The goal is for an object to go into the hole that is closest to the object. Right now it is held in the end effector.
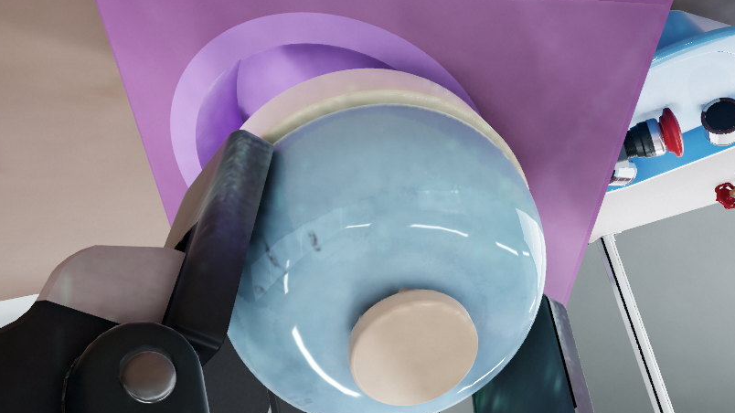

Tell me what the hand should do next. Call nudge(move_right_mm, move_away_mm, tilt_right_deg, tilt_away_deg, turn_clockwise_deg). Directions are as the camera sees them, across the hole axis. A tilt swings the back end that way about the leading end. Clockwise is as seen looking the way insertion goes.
nudge(-11.4, 4.4, -16, 21, 0)
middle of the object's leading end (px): (363, 219)
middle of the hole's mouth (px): (327, 174)
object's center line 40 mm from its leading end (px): (407, 334)
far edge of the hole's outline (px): (300, 259)
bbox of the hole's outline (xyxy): [195, 44, 466, 269]
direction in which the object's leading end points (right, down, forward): [-0.18, -0.42, 0.89]
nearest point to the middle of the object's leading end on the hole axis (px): (310, 215)
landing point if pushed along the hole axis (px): (376, 177)
